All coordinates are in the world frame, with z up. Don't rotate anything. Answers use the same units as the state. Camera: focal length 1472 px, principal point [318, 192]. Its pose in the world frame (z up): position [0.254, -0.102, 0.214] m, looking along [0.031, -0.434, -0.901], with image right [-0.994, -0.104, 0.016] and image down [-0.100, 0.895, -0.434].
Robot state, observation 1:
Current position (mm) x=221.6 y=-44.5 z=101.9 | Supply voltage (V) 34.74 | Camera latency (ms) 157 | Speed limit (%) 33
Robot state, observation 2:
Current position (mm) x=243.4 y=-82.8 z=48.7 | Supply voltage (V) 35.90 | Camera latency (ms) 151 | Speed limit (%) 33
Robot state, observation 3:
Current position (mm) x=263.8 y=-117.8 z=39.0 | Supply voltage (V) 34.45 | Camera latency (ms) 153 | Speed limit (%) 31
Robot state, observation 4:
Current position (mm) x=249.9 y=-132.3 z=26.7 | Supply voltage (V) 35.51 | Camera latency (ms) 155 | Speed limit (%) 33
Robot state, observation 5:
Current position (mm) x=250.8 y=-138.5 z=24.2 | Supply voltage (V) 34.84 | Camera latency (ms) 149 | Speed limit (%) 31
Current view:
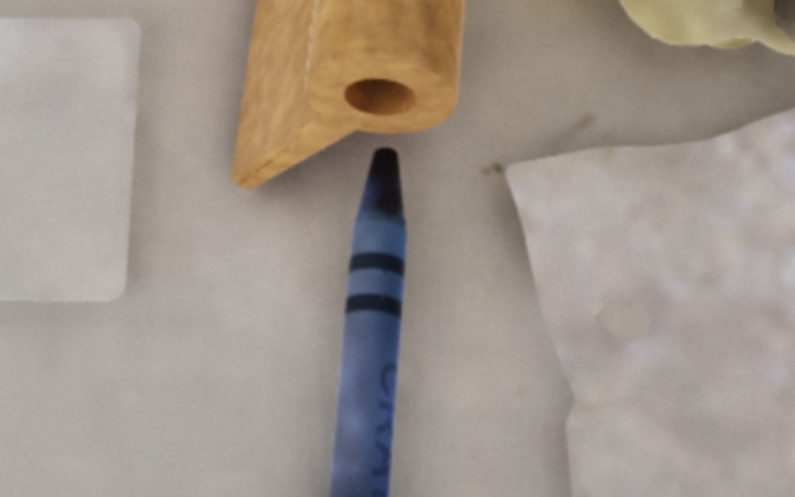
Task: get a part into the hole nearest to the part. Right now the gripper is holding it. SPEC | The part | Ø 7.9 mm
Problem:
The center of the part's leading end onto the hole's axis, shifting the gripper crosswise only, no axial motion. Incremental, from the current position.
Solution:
x=1.6 y=0.0 z=8.2

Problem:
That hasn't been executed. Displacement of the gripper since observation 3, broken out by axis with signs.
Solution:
x=-13.0 y=-20.7 z=-14.8
